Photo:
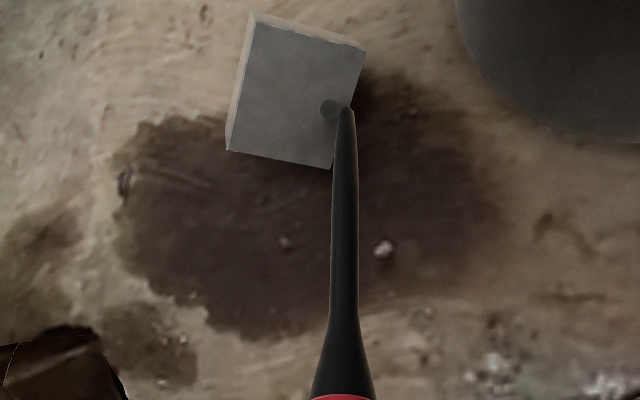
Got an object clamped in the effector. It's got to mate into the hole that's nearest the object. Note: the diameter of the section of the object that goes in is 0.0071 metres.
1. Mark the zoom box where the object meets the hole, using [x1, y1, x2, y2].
[320, 60, 420, 160]
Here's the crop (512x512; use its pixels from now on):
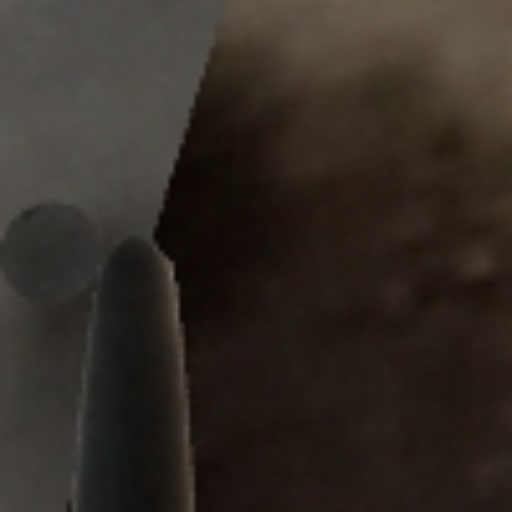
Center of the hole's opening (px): (51,253)
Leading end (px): (135,255)
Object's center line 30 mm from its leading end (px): (132,486)
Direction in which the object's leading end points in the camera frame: [0.05, -0.63, 0.78]
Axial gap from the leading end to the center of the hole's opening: 1 mm
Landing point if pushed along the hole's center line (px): (133,251)
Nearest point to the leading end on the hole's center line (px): (53,257)
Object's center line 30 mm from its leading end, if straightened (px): (237,402)
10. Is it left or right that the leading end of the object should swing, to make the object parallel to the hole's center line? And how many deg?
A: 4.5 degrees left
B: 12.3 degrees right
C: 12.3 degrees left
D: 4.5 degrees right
C
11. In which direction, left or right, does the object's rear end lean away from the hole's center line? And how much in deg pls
Left, 12.3 degrees
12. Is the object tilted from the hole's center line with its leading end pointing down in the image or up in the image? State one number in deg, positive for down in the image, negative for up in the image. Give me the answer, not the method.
-11.2
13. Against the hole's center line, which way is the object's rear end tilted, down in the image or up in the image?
Down
